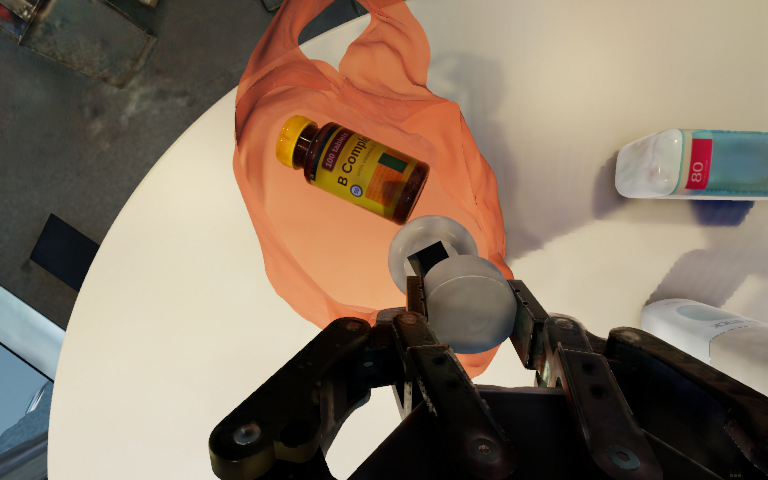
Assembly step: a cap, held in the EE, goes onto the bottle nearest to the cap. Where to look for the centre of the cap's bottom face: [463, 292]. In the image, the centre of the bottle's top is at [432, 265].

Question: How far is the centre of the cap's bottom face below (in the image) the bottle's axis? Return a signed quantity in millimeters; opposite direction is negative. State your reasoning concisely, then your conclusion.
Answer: Leading end at [463, 292], bottle at [432, 265]
Gap along the axis ≈ 36.6 mm
Pushed straight on, it lands at [458, 278]
Its miss has a component of 12.4 px down in the image
Scale that way ≈ 1.79 px/mm
Offset = 12.4 / 1.79 = 6.9 mm
=> 6.9
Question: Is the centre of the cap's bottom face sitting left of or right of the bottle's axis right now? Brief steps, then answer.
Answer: Leading end at [463, 292], bottle at [432, 265]
Gap along the axis ≈ 36.6 mm
Pushed straight on, it lands at [458, 278]
Its miss has a component of 26.0 px right
Scale that way ≈ 1.83 px/mm
Offset = 26.0 / 1.83 = 14.2 mm
=> right
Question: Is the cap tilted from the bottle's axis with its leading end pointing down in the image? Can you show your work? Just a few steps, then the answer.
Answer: Leading end at [463, 292]
10 mm back along its center line: [466, 304]
If it were straight, that would be at [464, 296]
The difference has a component of 8.6 px down in the image
At about 2.31 px/mm, that's 8.6 / 2.31 = 3.7 mm
Its tail end leans asin(3.7 / 10) = 22° that way, so its leading end points up in the image
=> no
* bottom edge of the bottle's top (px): [431, 293]
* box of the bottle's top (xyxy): [404, 237, 460, 293]
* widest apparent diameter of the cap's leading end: 86 px
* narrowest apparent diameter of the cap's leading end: 70 px
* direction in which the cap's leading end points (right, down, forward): [0.05, -0.43, 0.90]
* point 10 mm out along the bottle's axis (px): [432, 268]
